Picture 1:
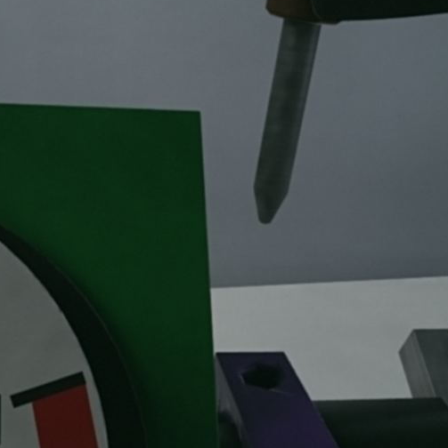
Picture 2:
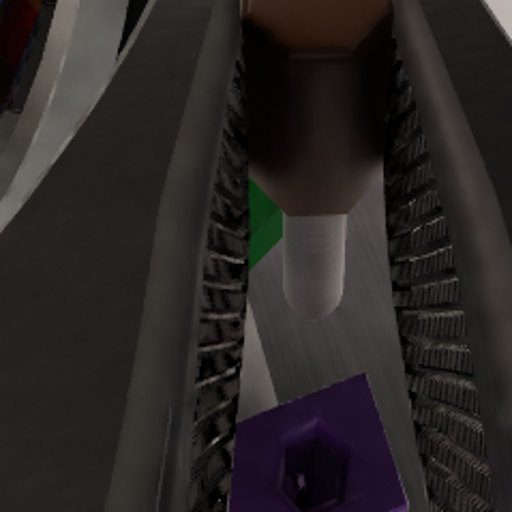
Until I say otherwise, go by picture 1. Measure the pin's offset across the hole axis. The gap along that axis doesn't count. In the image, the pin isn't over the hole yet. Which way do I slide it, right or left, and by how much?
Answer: Right, 3 mm

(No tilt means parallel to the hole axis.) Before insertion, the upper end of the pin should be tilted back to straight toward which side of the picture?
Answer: Left
